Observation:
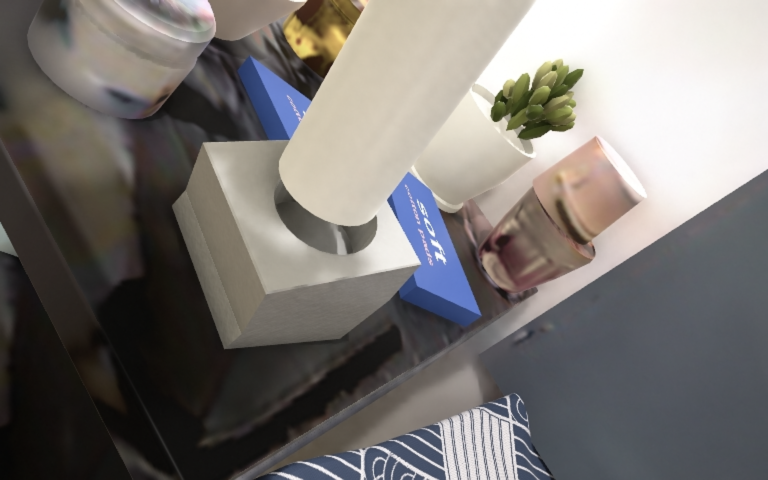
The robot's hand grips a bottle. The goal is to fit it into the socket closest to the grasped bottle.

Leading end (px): (330, 183)
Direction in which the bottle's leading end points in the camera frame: [-0.49, 0.62, 0.61]
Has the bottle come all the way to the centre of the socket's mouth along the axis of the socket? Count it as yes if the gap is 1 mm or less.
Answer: No
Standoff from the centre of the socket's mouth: 9.0 mm
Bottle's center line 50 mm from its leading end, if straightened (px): (388, 87)
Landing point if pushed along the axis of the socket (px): (321, 198)
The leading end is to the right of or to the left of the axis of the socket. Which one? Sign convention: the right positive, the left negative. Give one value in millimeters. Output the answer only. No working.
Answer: -4.1
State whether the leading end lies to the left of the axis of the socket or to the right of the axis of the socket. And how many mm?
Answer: Left, 4.1 mm
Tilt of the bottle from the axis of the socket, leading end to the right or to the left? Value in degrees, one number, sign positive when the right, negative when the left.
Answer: -1
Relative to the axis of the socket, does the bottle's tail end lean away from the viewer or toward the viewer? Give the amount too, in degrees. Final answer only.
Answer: Away, 6°
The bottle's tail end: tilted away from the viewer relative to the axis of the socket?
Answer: Yes
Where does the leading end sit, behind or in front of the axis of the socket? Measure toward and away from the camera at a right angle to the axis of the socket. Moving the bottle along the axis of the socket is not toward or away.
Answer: Behind
